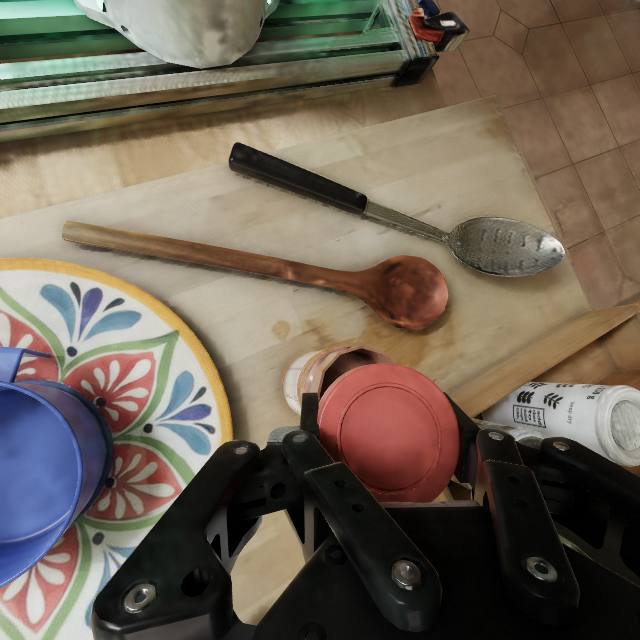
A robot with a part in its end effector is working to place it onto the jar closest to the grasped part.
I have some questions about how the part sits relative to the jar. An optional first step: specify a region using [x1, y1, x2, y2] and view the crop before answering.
[220, 290, 460, 530]
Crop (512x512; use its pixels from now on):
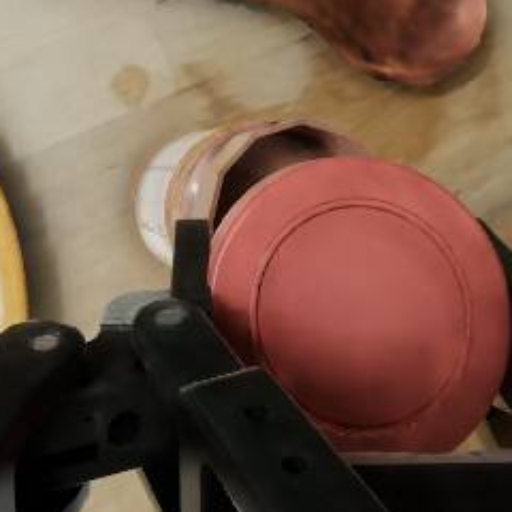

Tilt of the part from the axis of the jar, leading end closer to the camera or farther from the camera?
Farther

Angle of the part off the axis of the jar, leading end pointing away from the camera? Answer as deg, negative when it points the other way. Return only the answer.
14
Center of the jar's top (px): [306, 221]
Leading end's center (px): [339, 299]
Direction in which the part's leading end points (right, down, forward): [-0.03, 0.20, 0.98]
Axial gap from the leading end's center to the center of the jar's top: 29.1 mm
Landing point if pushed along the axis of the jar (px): [287, 279]
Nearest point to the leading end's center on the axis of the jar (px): [360, 230]
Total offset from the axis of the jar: 14.4 mm
